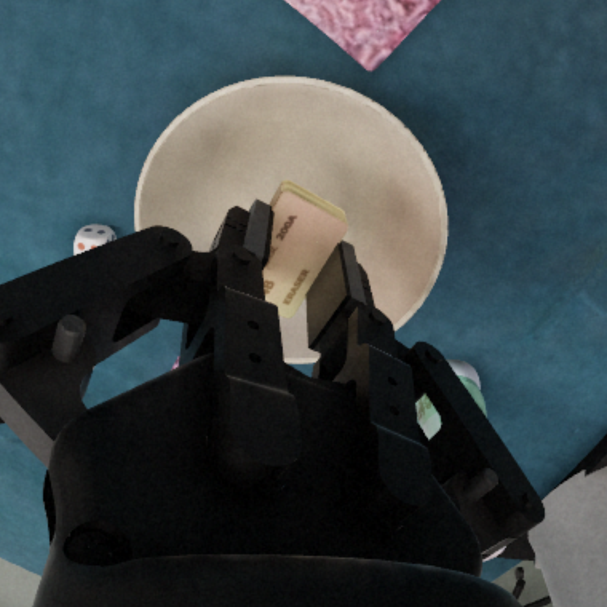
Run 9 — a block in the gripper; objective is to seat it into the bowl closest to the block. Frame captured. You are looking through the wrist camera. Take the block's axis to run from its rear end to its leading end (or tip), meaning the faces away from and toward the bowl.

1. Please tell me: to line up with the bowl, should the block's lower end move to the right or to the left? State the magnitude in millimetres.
Left, 1 mm
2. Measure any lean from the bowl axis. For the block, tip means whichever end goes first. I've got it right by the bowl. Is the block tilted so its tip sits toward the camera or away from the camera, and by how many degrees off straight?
Tip away from the camera, 3°
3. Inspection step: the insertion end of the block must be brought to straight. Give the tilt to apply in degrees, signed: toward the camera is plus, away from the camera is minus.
3°
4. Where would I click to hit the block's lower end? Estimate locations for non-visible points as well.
(287, 243)
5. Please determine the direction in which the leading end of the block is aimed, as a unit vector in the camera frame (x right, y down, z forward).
[0.01, -0.49, 0.87]
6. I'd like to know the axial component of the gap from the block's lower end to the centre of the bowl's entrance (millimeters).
2 mm
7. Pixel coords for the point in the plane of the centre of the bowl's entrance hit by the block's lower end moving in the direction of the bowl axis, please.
(288, 240)
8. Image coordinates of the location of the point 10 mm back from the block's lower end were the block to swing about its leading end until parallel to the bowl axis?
(284, 256)
